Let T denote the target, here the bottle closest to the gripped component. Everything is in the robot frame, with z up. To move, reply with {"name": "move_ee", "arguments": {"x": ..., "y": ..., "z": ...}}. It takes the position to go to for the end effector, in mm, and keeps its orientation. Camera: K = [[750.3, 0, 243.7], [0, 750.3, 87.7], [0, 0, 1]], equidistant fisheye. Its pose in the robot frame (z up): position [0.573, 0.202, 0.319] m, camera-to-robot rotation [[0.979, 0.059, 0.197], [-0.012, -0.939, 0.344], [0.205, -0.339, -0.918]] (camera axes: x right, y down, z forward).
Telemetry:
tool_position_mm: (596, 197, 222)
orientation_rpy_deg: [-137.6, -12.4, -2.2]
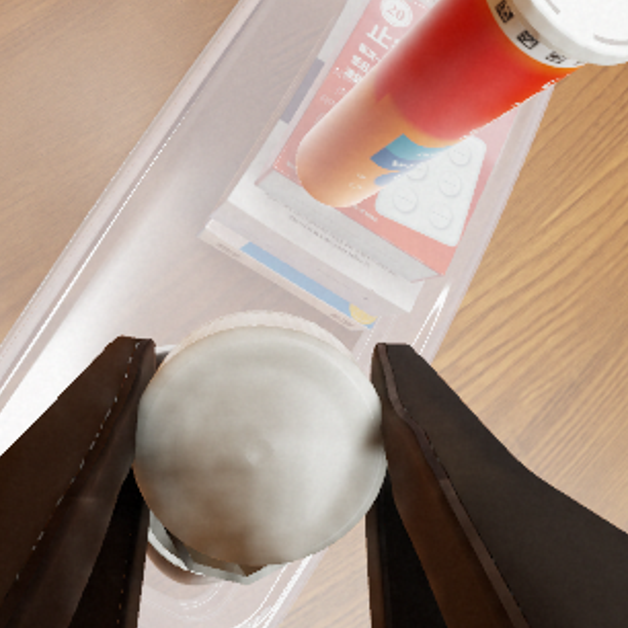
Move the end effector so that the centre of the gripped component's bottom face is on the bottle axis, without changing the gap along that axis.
{"name": "move_ee", "arguments": {"x": 596, "y": 182, "z": 222}}
